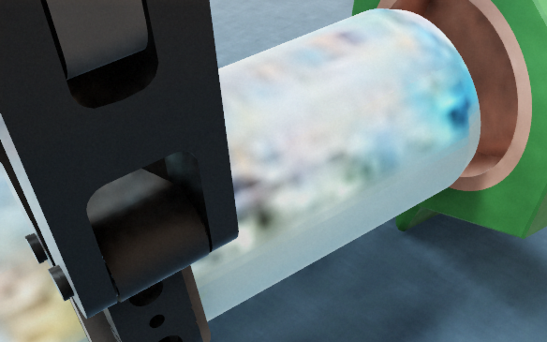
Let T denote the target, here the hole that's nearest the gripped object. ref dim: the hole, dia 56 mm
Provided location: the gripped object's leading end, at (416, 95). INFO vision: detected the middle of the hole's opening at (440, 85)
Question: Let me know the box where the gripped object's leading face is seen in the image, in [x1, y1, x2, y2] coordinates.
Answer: [361, 8, 482, 175]
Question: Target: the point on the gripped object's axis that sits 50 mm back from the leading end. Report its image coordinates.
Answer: (273, 162)
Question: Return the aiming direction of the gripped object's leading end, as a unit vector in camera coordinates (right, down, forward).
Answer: [0.82, -0.41, 0.40]
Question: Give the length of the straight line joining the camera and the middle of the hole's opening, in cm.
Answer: 20.6 cm
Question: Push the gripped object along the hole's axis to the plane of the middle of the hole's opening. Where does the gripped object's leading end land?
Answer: (429, 90)
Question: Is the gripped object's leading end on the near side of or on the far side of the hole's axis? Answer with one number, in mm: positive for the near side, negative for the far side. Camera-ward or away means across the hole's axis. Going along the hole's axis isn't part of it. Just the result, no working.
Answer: -5
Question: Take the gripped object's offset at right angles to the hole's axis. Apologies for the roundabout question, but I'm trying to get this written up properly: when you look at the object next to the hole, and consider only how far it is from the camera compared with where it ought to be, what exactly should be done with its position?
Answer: Move it closer to the camera
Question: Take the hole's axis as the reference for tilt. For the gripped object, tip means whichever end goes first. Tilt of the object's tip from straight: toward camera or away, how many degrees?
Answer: Toward, 3°
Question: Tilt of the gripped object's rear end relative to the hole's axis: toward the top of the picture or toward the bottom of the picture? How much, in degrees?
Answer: Down, 4 degrees
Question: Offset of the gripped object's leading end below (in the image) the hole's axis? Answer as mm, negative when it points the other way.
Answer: 0
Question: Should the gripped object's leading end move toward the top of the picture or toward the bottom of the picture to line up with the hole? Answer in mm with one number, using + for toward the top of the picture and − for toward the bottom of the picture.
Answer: 0
